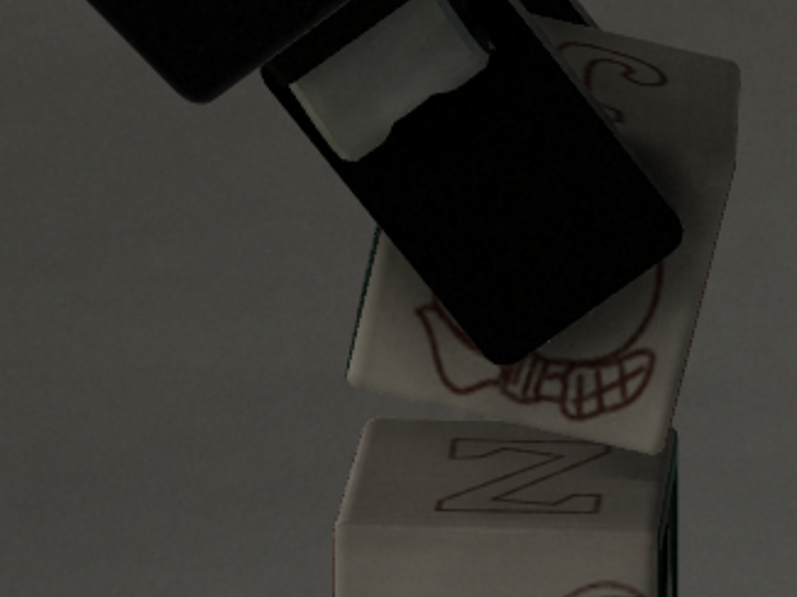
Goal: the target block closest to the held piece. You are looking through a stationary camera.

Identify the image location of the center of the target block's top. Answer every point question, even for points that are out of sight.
(508, 472)

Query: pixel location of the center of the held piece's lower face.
(510, 369)

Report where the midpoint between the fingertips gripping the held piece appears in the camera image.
(581, 227)

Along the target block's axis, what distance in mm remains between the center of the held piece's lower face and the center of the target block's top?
10 mm

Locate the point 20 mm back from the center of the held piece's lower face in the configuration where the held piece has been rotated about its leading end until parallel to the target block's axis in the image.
(508, 167)

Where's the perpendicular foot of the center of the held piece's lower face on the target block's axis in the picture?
(507, 368)

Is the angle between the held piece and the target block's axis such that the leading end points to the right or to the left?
left

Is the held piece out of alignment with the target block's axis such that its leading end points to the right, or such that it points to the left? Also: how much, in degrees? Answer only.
13° left

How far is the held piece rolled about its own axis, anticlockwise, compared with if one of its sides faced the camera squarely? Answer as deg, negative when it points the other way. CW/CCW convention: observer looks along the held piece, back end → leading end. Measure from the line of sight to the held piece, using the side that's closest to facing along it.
2
